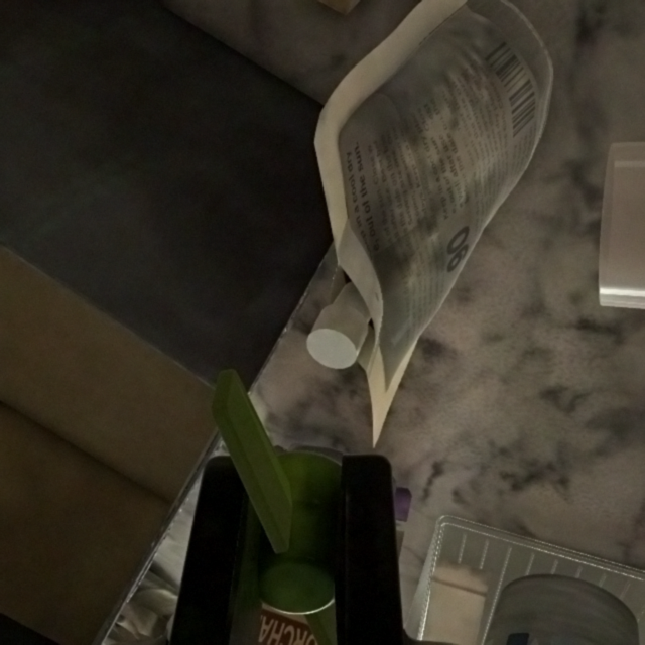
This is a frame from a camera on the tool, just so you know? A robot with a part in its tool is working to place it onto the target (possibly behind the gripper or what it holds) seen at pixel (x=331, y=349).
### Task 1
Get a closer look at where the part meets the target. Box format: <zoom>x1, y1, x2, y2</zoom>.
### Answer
<zoom>100, 255, 490, 645</zoom>
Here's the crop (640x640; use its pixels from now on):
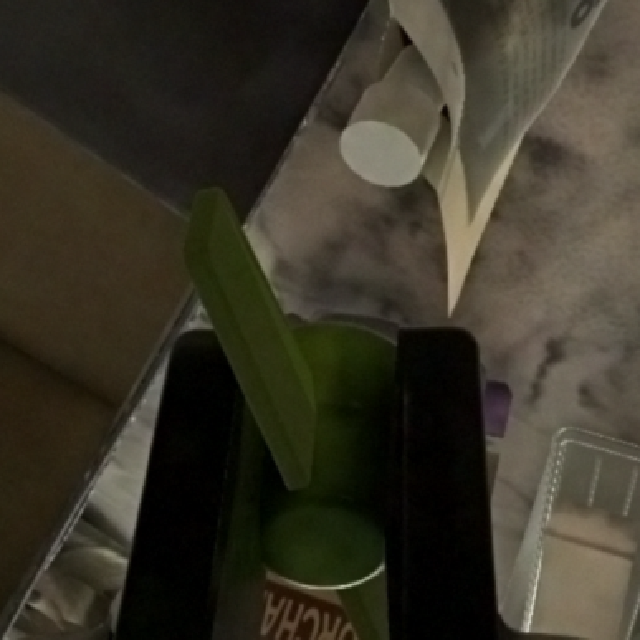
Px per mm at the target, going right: 8.9
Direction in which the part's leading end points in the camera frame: [0.03, -0.55, 0.84]
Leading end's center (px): [332, 374]
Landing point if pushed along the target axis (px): [415, 192]
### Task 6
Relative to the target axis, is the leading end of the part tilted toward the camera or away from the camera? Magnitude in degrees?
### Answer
13.6 degrees away
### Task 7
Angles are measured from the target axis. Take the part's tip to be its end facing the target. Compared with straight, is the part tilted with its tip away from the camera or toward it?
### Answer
It's tilted with its tip away from the camera.
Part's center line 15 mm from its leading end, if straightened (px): [273, 502]
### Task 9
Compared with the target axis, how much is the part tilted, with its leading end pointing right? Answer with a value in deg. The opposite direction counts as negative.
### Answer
-14.2
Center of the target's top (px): [380, 154]
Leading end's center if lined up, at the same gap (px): [290, 333]
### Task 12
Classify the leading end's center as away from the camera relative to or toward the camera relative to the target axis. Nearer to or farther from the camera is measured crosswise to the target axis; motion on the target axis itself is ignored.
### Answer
Away
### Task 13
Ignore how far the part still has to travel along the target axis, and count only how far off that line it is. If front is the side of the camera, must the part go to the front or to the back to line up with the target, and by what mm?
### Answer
To the front, 3.2 mm.
